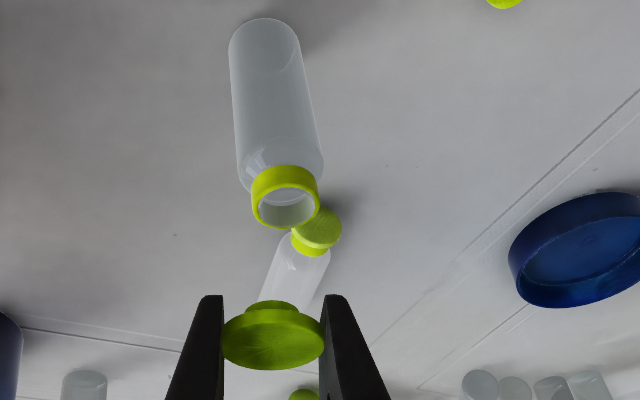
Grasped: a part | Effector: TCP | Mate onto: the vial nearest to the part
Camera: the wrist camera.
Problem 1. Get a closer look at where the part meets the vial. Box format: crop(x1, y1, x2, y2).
crop(80, 40, 430, 390)
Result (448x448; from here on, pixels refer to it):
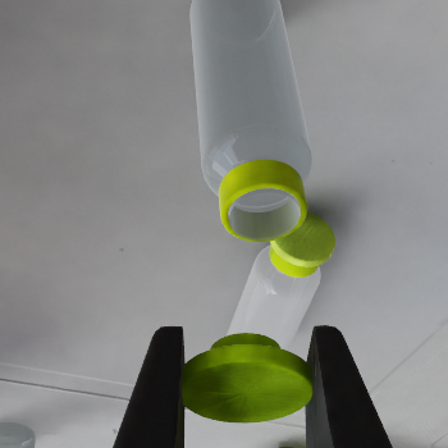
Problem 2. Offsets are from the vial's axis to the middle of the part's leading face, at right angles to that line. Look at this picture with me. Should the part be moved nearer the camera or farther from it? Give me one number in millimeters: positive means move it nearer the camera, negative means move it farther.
-5.7 mm
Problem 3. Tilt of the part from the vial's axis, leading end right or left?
right
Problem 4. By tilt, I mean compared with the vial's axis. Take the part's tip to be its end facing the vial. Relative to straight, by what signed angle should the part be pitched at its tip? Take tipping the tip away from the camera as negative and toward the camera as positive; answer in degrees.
-4°
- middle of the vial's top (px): (264, 215)
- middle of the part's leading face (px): (245, 350)
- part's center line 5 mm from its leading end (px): (246, 384)
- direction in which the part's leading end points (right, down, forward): [-0.05, -0.78, 0.62]
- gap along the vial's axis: 28.5 mm
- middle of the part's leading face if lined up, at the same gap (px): (287, 366)
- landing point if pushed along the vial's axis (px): (228, 195)
